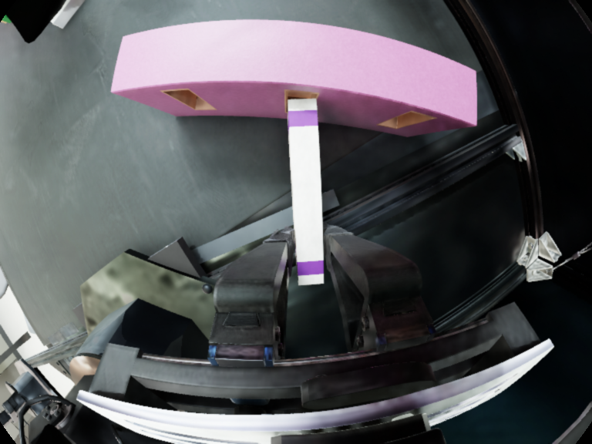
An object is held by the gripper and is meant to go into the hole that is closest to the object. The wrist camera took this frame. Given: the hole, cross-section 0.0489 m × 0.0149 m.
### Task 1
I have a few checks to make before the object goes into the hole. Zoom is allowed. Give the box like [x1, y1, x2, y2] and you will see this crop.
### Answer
[100, 40, 400, 340]
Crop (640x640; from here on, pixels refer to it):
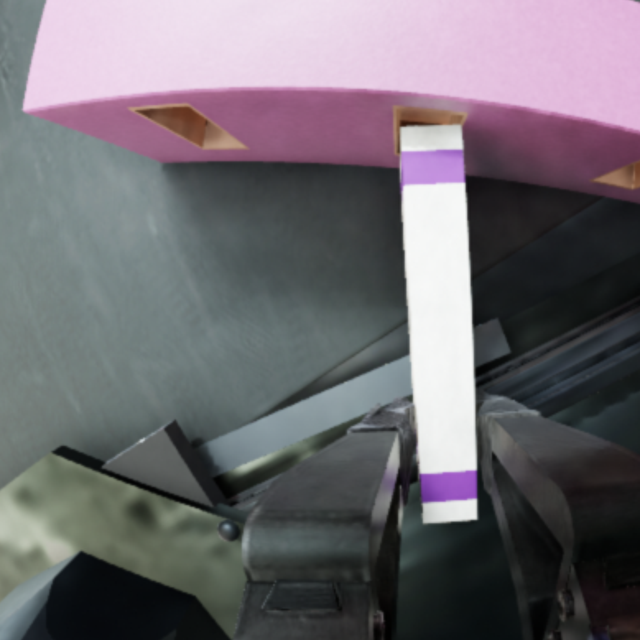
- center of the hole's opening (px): [424, 137]
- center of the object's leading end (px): [425, 147]
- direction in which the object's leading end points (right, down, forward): [-0.06, -0.97, -0.23]
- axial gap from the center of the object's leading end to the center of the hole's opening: 2.3 mm
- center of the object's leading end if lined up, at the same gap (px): [424, 145]
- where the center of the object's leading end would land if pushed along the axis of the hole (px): [426, 140]
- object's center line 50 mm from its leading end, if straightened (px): [408, 328]

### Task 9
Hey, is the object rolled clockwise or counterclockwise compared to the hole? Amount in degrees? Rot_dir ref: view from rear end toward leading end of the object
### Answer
0°

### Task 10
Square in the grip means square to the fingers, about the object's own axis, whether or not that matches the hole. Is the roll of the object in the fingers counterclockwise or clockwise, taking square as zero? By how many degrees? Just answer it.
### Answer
0°

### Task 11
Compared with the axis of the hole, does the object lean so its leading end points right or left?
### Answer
left

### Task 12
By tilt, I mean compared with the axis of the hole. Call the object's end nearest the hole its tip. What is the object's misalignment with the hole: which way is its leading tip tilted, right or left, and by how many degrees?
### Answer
Left, 8 degrees
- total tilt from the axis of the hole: 8°
